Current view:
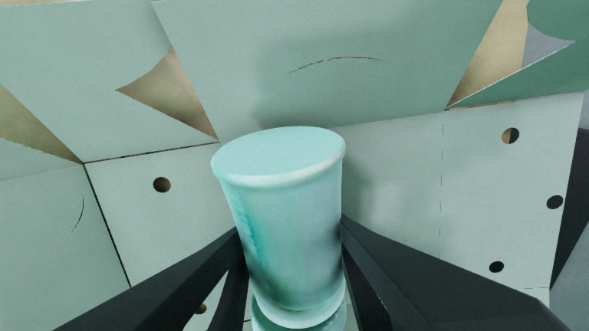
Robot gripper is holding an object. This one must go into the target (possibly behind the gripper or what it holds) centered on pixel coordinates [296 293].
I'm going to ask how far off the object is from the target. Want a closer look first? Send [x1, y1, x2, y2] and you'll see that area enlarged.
[180, 61, 450, 331]
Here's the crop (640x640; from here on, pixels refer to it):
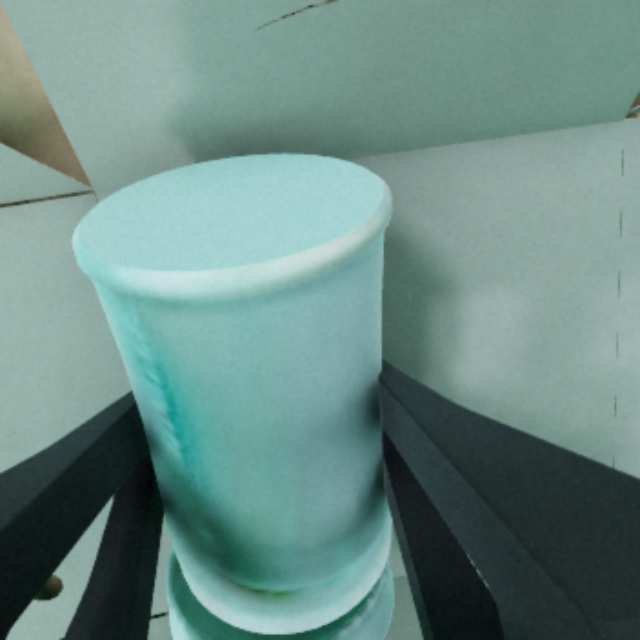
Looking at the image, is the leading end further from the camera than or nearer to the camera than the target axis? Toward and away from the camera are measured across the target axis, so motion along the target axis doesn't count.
nearer
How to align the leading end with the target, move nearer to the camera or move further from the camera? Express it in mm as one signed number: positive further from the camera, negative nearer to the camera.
+3.1
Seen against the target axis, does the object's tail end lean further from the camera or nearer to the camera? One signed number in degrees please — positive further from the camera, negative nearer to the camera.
-11
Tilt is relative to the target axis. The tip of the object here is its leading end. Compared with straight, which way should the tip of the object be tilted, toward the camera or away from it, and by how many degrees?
Toward the camera, 11°
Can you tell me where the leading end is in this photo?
(283, 521)
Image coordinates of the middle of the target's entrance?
(275, 550)
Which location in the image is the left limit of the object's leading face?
(177, 541)
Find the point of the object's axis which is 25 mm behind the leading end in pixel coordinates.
(269, 436)
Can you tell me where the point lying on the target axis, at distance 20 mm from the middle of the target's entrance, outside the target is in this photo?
(263, 476)
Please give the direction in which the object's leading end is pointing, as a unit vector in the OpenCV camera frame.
[0.12, 0.89, 0.43]
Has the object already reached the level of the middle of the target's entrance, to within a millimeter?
no
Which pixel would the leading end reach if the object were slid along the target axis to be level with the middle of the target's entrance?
(288, 558)
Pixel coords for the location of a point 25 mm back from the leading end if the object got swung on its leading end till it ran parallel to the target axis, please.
(268, 421)
